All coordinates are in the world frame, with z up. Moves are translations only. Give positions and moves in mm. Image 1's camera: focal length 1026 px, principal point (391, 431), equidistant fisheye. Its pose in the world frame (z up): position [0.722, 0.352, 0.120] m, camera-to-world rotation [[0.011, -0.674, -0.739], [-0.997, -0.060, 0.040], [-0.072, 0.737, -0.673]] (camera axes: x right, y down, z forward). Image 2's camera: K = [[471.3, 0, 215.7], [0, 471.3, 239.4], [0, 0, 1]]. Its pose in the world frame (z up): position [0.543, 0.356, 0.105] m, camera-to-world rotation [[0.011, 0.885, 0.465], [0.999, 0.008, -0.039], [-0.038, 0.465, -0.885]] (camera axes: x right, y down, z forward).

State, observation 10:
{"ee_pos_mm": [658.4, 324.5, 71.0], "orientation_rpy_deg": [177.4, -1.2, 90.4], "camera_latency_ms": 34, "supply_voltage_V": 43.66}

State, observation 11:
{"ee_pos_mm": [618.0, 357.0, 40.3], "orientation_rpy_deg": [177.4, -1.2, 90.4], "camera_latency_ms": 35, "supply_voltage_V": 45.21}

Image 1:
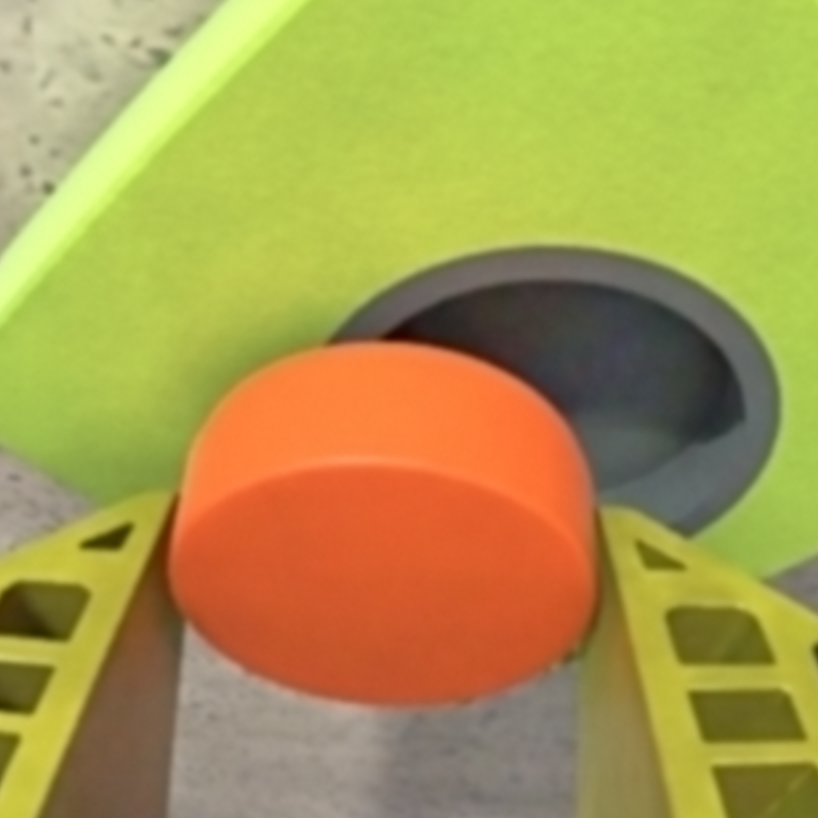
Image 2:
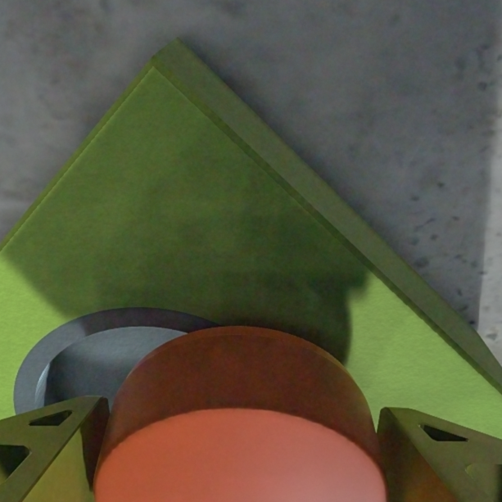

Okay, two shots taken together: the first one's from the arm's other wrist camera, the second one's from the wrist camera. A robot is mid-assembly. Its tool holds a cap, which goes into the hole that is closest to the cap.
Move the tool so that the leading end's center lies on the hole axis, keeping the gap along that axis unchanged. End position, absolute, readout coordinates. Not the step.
[624.0, 338.0, 40.3]
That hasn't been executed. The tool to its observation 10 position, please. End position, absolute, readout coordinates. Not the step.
[658.4, 324.5, 71.0]
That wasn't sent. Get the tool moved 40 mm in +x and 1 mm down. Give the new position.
[658.0, 357.0, 39.3]
